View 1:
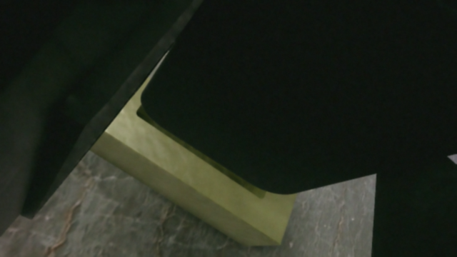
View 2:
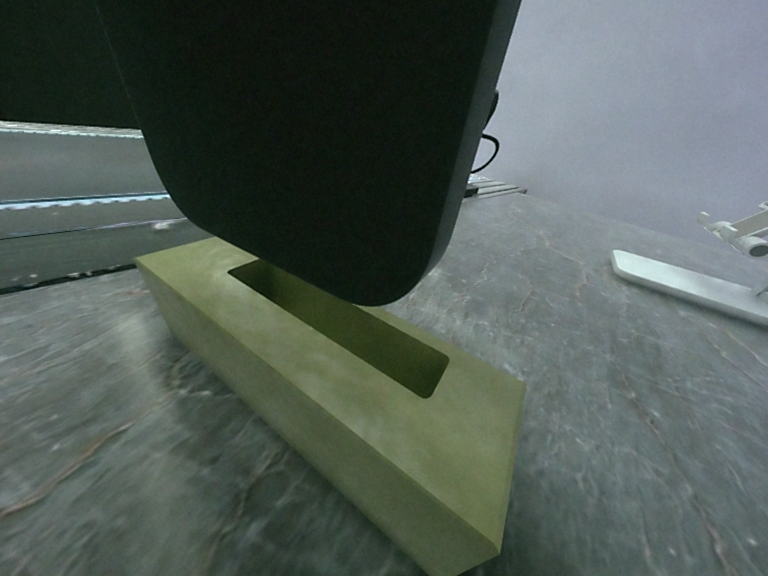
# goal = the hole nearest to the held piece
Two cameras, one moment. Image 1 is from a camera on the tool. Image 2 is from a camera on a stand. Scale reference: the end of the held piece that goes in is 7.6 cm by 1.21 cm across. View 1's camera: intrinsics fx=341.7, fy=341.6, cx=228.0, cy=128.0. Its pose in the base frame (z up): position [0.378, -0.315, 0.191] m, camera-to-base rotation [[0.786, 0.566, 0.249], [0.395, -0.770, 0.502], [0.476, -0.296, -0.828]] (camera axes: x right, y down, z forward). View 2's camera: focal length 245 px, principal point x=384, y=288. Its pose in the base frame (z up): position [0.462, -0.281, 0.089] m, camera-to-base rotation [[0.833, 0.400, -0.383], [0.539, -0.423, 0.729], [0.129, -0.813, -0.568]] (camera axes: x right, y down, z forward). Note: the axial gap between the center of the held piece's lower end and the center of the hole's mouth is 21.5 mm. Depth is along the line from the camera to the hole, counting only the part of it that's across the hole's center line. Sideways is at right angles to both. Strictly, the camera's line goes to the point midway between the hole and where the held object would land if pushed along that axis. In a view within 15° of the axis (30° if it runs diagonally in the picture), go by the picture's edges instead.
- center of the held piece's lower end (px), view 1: x=212, y=146
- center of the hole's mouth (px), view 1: x=209, y=147
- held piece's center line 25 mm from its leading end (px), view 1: x=240, y=129
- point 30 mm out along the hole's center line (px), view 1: x=238, y=130
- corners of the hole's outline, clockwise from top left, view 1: x=151, y=89, x=272, y=175, x=262, y=200, x=134, y=113
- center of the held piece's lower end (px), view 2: x=280, y=253
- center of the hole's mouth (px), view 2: x=324, y=309
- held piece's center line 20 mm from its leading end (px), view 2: x=269, y=162
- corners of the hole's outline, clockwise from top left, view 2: x=224, y=271, x=264, y=256, x=451, y=358, x=428, y=402
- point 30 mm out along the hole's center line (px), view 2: x=322, y=216
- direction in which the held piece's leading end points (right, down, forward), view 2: [-0.12, 0.82, 0.55]
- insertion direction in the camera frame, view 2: [-0.13, 0.81, 0.57]
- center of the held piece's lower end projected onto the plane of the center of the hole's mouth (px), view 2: x=288, y=319
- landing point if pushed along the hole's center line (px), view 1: x=193, y=157
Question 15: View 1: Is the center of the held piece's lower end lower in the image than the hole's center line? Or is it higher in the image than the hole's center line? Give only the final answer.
lower
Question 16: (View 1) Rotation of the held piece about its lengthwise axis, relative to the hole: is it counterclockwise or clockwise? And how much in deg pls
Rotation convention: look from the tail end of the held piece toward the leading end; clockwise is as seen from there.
counterclockwise, 1.5°
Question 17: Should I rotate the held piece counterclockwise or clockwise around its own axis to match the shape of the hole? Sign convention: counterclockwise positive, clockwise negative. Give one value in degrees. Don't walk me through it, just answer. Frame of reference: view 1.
-1.5
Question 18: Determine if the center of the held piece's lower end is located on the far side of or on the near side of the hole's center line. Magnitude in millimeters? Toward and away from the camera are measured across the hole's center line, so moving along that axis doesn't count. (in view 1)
near side, 10.8 mm
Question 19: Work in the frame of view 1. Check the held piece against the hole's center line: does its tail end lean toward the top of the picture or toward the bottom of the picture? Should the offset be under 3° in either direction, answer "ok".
ok
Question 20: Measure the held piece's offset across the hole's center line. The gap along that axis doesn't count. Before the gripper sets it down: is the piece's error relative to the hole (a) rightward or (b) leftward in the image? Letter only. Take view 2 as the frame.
b
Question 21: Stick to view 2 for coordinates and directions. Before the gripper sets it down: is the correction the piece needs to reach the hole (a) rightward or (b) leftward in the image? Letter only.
a
